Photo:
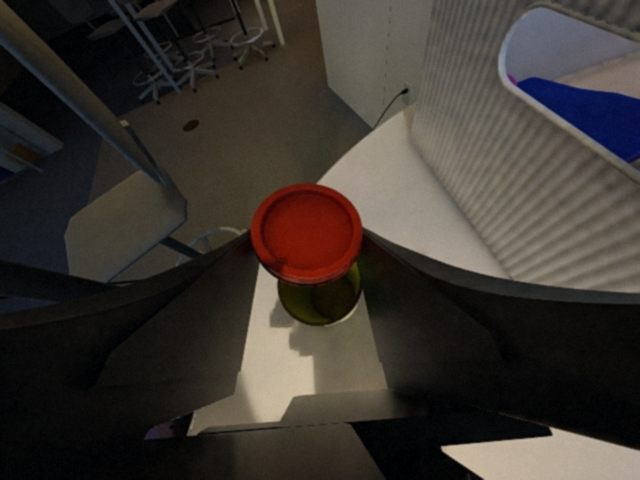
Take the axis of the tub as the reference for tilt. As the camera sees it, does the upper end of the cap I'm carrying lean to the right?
Yes
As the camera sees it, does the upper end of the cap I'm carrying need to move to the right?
No
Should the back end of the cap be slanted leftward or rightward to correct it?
It should be slanted leftward.
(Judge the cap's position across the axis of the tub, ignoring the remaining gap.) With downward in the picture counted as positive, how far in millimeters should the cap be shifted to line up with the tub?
+18.2 mm
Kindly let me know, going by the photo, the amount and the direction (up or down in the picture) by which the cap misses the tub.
Up, 18.2 mm
